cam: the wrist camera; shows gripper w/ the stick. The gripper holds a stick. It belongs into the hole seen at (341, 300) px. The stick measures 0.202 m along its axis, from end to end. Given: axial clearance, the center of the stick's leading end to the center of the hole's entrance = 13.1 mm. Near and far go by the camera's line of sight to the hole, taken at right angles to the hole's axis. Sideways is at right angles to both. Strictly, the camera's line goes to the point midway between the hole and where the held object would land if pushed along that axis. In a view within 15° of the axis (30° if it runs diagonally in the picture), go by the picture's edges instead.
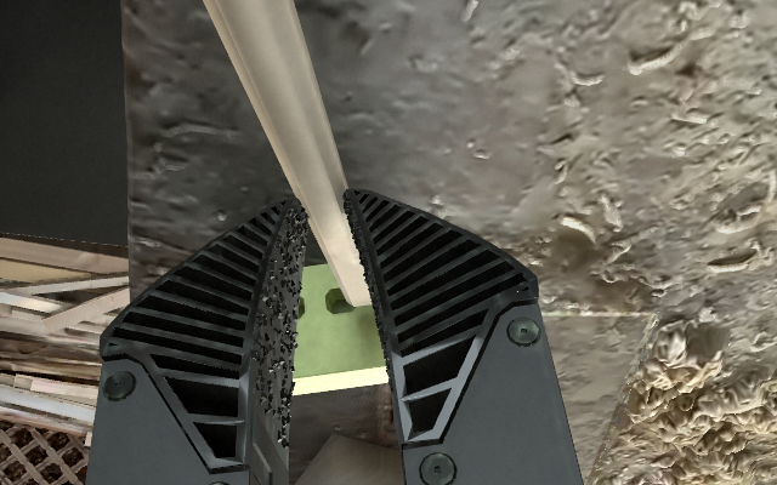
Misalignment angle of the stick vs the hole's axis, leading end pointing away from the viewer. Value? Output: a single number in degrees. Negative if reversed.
5
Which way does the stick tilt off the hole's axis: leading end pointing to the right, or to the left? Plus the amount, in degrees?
0 degrees
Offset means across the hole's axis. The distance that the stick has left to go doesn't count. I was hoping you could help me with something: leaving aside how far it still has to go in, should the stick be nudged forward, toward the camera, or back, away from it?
back
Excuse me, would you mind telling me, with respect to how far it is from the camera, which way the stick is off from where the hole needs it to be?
Too near the camera
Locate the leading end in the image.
(361, 293)
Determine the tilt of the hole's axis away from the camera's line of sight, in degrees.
18
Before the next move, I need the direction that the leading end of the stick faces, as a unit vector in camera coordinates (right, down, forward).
[0.05, 0.28, 0.96]
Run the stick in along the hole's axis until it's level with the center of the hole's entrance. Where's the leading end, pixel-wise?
(365, 304)
